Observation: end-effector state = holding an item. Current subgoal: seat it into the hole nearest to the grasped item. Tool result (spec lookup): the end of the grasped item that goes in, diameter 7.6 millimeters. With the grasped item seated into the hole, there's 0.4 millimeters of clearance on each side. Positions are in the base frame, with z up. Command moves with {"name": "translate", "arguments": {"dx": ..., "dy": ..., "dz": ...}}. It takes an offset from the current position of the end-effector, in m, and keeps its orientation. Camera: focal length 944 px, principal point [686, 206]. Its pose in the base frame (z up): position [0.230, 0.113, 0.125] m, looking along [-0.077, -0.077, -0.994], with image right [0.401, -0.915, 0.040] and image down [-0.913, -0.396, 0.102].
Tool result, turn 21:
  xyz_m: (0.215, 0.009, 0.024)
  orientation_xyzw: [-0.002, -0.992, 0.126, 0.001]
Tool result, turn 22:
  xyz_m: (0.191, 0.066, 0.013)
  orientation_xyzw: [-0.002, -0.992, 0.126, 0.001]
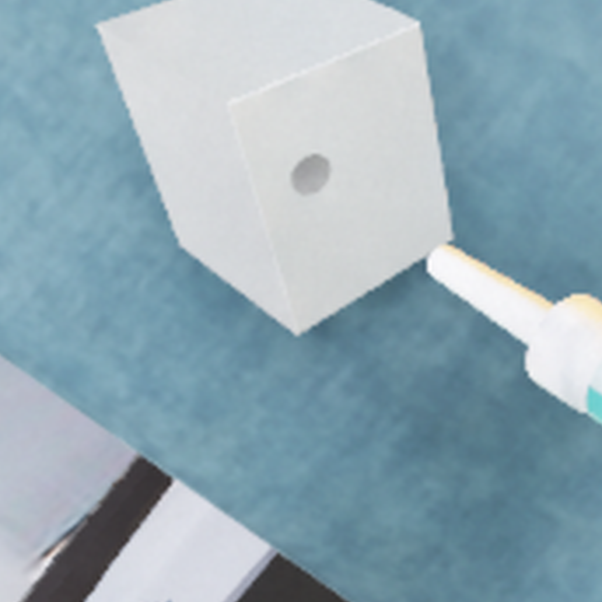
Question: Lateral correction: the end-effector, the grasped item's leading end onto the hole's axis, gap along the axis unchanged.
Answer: {"name": "translate", "arguments": {"dx": 0.003, "dy": 0.003, "dz": 0.005}}

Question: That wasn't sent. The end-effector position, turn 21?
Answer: (0.215, 0.009, 0.024)

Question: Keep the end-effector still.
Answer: {"name": "translate", "arguments": {"dx": 0.000, "dy": 0.000, "dz": 0.000}}
